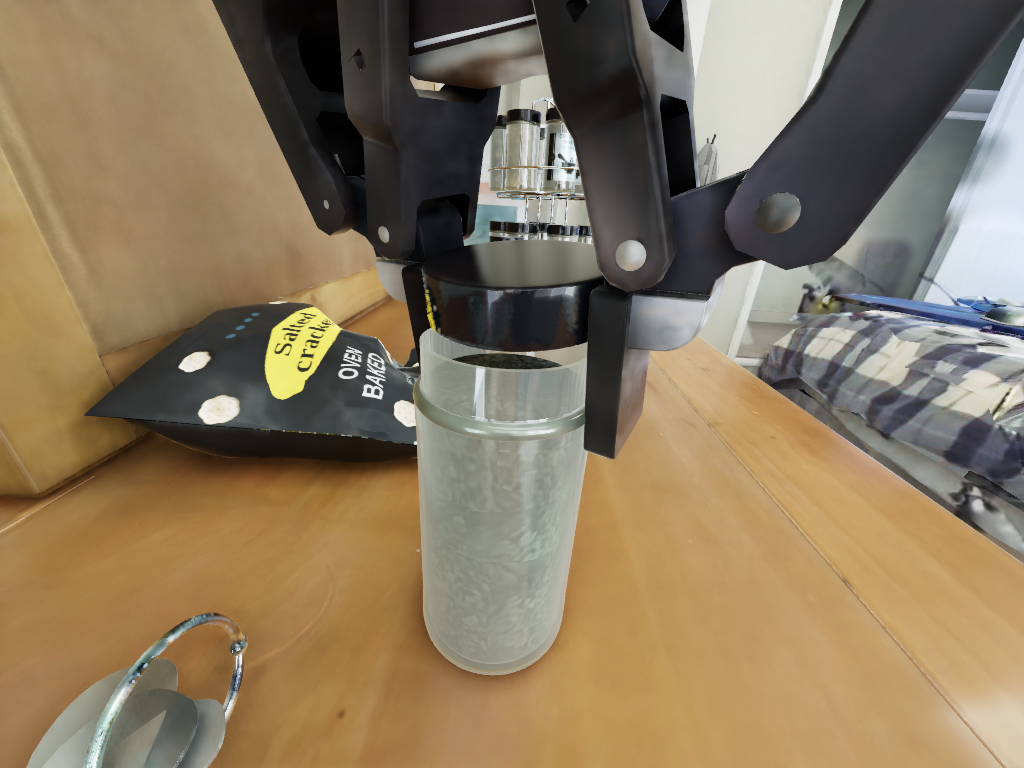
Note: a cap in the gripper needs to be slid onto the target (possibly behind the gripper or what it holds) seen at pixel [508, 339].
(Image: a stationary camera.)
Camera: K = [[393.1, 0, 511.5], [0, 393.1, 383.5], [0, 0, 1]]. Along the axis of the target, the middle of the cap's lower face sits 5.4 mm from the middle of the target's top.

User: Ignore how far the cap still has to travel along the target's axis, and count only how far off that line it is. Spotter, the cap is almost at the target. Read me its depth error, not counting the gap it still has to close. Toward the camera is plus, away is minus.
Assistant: -6 mm

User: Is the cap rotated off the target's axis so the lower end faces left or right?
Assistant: Right

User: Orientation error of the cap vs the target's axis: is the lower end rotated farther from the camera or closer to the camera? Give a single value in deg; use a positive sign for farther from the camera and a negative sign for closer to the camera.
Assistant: +7

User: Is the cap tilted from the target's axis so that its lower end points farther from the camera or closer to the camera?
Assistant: Farther

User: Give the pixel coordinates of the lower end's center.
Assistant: [523, 311]

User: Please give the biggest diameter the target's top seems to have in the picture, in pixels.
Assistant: 177

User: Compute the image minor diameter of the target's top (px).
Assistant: 53

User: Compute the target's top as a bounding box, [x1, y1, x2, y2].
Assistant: [420, 318, 597, 371]

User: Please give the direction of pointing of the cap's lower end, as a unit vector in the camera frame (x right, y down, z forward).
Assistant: [0.03, 0.86, 0.51]

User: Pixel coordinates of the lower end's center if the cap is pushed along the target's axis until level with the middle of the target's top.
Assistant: [522, 333]
